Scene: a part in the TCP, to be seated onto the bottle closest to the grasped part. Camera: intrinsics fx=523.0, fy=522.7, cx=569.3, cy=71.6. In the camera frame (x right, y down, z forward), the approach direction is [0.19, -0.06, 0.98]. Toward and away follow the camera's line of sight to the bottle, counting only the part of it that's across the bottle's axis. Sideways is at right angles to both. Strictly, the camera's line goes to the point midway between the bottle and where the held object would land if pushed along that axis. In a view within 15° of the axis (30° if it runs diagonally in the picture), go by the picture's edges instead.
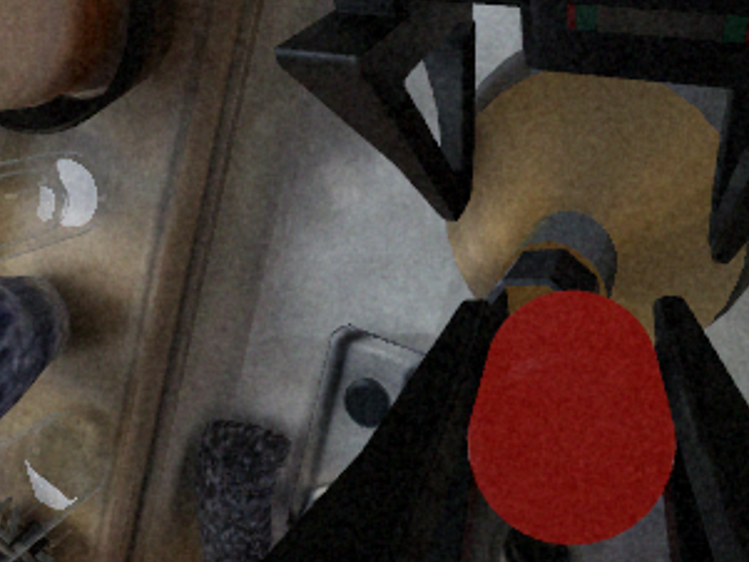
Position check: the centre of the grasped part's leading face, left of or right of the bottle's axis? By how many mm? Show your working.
Leading end at (572, 368), bottle at (533, 335)
Gap along the axis ≈ 11.8 mm
Pushed straight on, it lands at (582, 333)
Its miss has a component of 45.4 px right
Scale that way ≈ 4.79 px/mm
Offset = 45.4 / 4.79 = 9.5 mm
=> Right, 9.5 mm
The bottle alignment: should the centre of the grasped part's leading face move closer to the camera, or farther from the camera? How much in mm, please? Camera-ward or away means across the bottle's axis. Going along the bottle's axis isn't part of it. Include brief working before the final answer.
Leading end at (572, 368), bottle at (533, 335)
Gap along the axis ≈ 11.8 mm
Pushed straight on, it lands at (582, 333)
Its miss has a component of 23.5 px closer to the camera
Scale that way ≈ 4.4 px/mm
Offset = 23.5 / 4.4 = 5.3 mm
=> Farther, 5.3 mm
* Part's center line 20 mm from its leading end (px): (571, 452)
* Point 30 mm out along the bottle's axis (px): (483, 442)
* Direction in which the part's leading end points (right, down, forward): [0.01, -0.06, 1.00]
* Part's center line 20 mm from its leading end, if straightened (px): (547, 450)
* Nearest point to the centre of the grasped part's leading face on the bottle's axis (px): (517, 370)
